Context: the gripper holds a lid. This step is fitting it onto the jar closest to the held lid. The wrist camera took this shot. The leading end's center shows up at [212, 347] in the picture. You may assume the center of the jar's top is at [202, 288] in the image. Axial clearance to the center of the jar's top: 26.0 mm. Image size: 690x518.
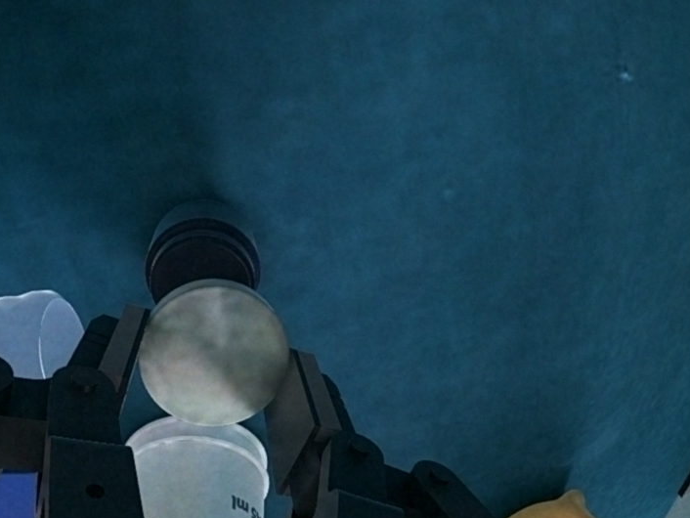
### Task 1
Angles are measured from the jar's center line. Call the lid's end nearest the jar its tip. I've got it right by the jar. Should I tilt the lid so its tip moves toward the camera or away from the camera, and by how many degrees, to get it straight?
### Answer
Tip toward the camera, 15°

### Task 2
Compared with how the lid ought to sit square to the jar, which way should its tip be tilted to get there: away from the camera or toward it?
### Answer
Toward it

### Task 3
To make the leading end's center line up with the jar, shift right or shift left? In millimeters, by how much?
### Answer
left, 3 mm

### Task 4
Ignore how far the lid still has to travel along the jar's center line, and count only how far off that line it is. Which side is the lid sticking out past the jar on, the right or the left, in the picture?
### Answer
right

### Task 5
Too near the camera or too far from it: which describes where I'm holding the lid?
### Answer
Too far from it.
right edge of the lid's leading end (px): [283, 346]
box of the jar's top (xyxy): [149, 238, 255, 332]
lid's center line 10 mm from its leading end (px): [214, 360]
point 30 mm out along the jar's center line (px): [200, 338]
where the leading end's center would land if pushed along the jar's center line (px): [212, 303]
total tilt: 15 deg
